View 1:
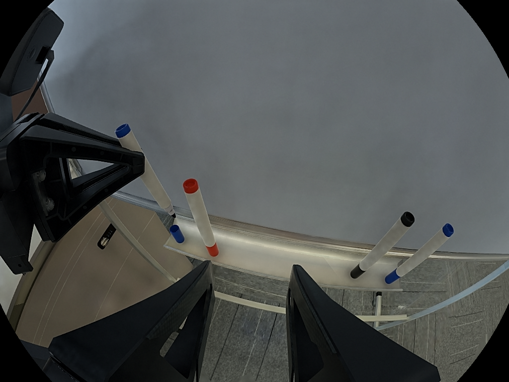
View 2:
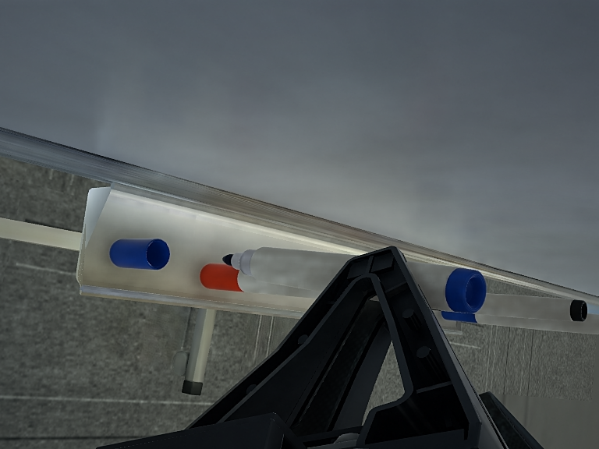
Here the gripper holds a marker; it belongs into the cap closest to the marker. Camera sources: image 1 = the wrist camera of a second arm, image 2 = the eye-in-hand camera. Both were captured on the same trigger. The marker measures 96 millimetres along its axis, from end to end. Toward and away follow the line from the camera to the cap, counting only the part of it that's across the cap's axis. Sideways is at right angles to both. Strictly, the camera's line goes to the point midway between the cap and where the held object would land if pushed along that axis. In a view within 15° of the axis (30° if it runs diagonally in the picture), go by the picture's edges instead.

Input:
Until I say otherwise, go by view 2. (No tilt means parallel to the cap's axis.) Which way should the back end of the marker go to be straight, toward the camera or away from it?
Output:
Away from the camera, by 5°.
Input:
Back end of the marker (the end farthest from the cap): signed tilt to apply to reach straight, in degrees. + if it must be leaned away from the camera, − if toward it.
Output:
5°
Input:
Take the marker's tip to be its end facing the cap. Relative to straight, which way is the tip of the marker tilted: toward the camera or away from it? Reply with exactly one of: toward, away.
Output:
away
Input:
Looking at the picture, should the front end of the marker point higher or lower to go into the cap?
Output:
lower
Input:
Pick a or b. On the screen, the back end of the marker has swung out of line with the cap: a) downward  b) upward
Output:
a
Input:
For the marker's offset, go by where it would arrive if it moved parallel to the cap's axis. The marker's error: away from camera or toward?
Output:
Away from the camera.
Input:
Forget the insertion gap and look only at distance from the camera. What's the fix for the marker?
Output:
Move it toward the camera.
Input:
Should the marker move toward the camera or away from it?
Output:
toward
